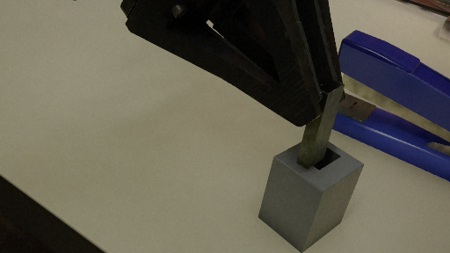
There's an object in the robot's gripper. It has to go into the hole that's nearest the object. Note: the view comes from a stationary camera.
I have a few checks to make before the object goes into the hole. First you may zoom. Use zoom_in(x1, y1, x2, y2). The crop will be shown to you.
zoom_in(220, 40, 380, 200)
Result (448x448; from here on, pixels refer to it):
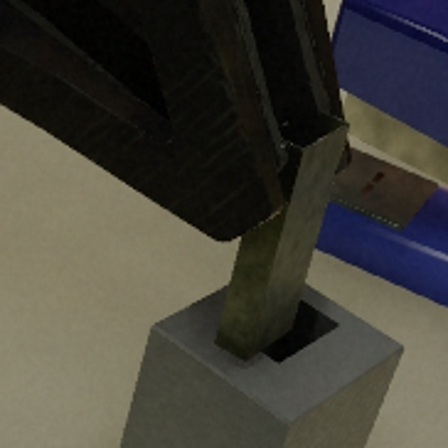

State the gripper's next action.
Swing the object's top 2 degrees to the right, pivoting on its lower end. Twist it 4 degrees clockwise, as seen from its top. Move the object 4.0 mm to the right and 6.3 mm away from the viewer. Then slide it straight in.

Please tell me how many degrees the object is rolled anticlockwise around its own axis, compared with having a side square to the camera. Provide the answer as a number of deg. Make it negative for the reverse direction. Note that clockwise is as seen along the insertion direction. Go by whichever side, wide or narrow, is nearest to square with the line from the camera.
-24

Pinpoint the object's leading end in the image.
(253, 336)

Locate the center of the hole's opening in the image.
(285, 327)

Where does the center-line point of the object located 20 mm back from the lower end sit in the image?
(285, 219)

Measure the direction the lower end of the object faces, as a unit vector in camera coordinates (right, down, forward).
[-0.12, 0.84, 0.54]

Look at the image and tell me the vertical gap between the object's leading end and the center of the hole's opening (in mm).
1.2

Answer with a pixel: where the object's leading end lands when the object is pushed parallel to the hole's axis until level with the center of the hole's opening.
(251, 342)
